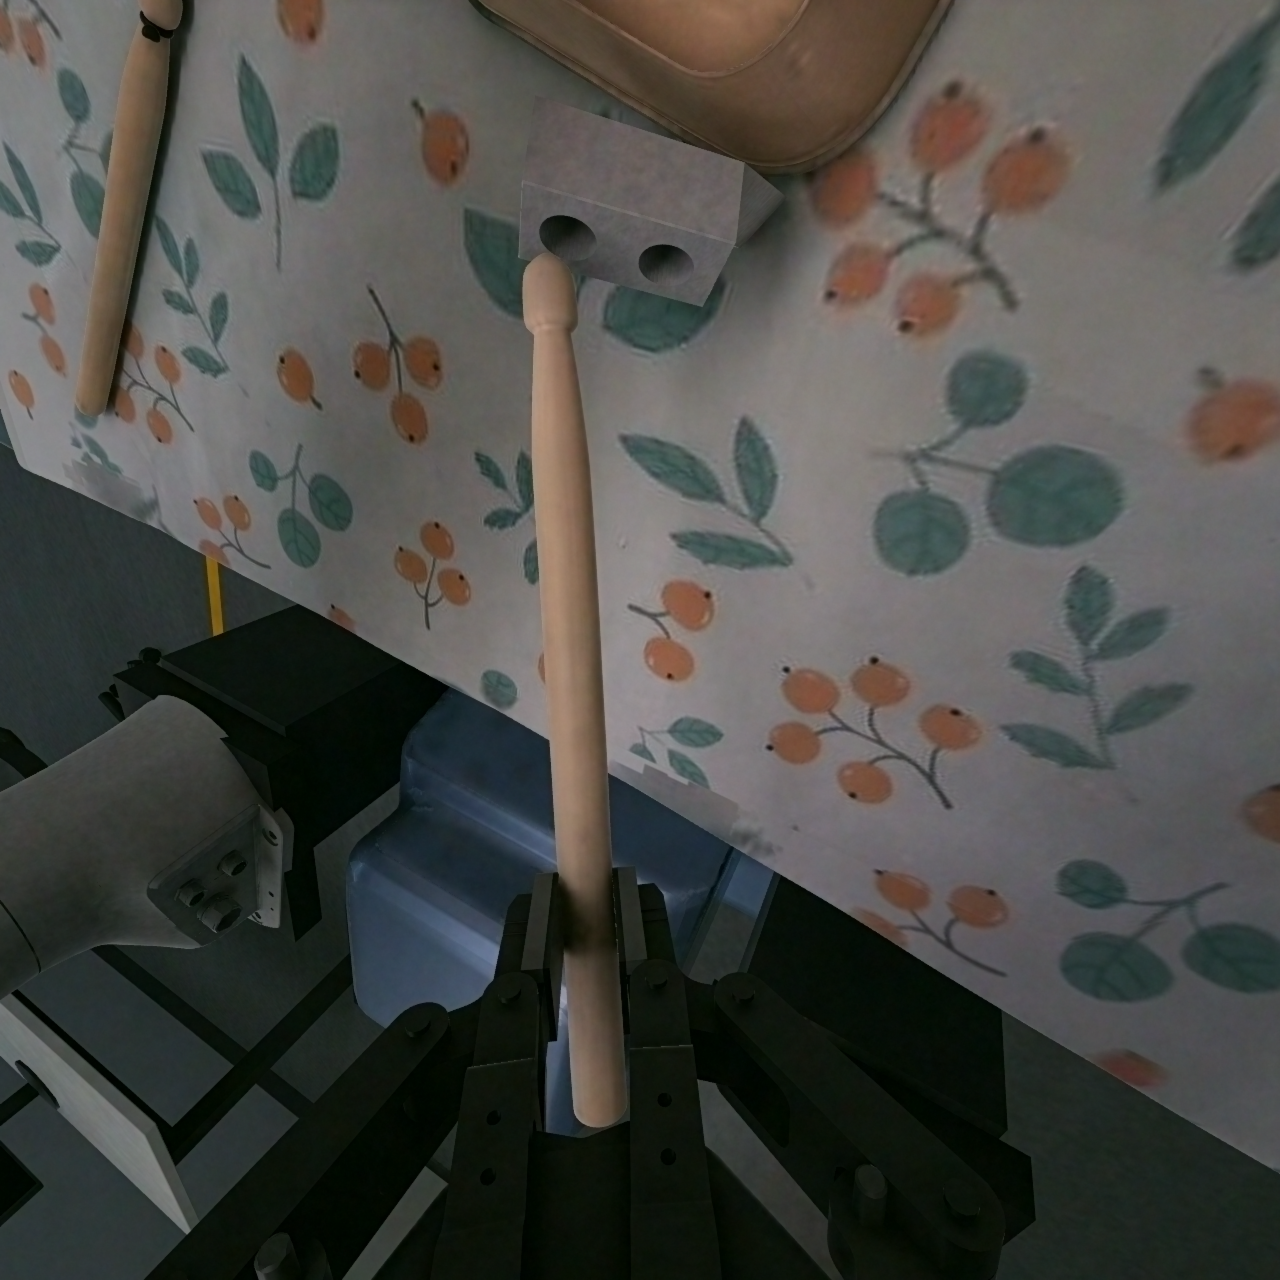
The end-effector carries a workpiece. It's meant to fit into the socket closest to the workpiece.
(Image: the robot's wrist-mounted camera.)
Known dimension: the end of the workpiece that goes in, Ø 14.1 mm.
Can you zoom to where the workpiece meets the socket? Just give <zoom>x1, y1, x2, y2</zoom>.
<zoom>370, 140, 700, 470</zoom>
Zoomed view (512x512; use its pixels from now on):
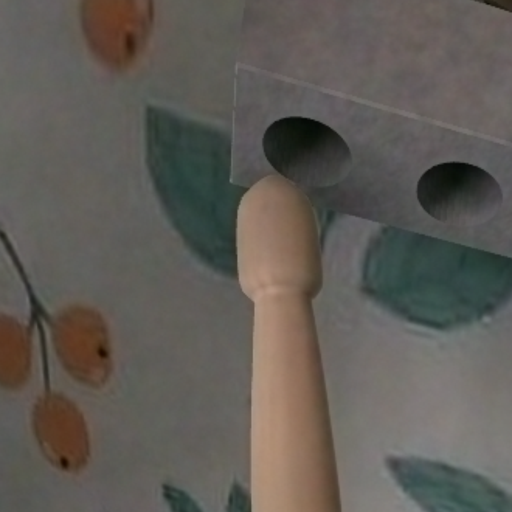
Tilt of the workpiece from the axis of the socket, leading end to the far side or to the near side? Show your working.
If it were straight, the workpiece would be seen about 53° from end-on
It's seen about 64° from end-on
Its back end leans 64 - 53 = 11° to the far side, so its leading end points to the near side
Answer: near side
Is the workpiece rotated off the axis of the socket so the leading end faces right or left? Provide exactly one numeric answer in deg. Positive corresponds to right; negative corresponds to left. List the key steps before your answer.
Leading end at (273, 178)
30 mm back along its center line: (285, 367)
If it were straight, that would be at (248, 347)
The difference has a component of 39.5 px right
At about 6.25 px/mm, that's 39.5 / 6.25 = 6.3 mm
Its back end leans asin(6.3 / 30) = 12° that way, so its leading end points left
Answer: -12
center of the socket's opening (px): (307, 153)
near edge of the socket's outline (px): (313, 119)
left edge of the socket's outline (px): (261, 140)
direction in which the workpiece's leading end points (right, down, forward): [-0.05, -0.99, -0.11]
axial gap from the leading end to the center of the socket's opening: 5.6 mm
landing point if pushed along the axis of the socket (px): (278, 148)
